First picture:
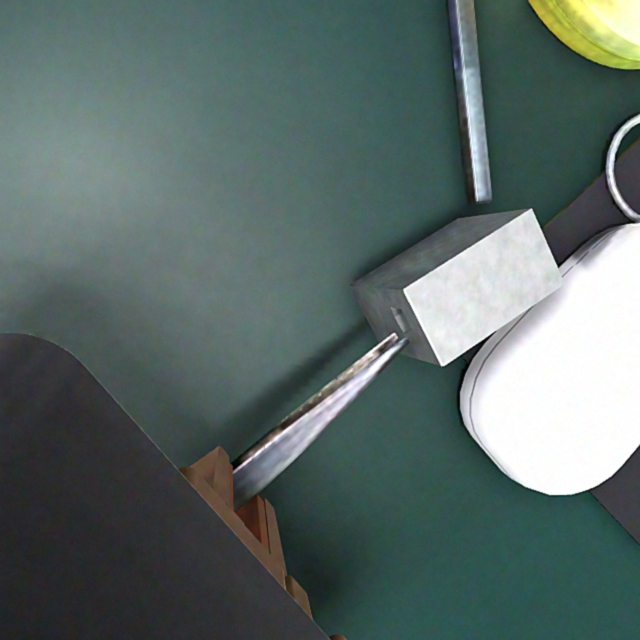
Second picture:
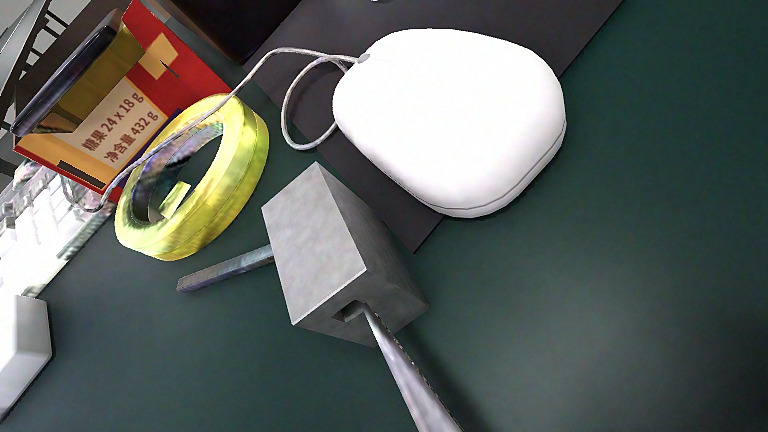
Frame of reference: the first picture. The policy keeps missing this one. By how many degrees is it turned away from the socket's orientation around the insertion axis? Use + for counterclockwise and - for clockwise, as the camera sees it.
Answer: -12°
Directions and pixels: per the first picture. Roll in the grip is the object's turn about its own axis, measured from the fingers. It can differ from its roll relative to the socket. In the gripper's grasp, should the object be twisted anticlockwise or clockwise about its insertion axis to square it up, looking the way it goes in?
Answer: Anticlockwise
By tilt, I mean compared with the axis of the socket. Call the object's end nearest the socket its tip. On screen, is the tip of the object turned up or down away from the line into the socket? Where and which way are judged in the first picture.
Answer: up
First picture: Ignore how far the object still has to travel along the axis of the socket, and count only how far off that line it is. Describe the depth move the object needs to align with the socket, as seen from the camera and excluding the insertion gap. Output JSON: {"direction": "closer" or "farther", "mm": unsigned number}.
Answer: {"direction": "closer", "mm": 2.7}
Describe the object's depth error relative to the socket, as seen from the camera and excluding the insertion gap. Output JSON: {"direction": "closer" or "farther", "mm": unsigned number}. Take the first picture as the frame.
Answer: {"direction": "farther", "mm": 2.7}
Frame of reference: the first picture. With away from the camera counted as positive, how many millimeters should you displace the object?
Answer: -2.7 mm
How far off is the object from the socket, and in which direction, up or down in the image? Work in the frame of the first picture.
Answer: 3.9 mm down
